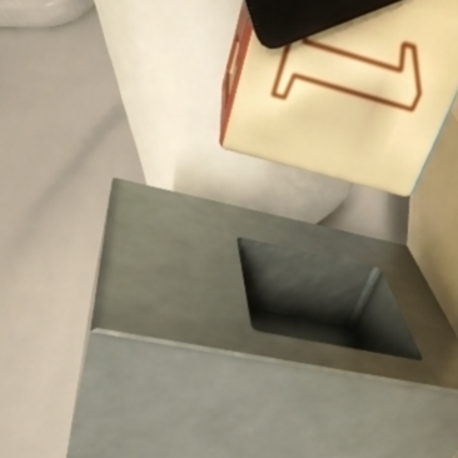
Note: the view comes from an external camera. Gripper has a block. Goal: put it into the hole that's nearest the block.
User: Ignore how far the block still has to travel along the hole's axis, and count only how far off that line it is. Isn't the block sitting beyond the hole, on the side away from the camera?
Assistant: No
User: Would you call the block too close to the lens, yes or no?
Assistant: Yes
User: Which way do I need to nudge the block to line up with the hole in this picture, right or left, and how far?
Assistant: Right, 13.2 mm
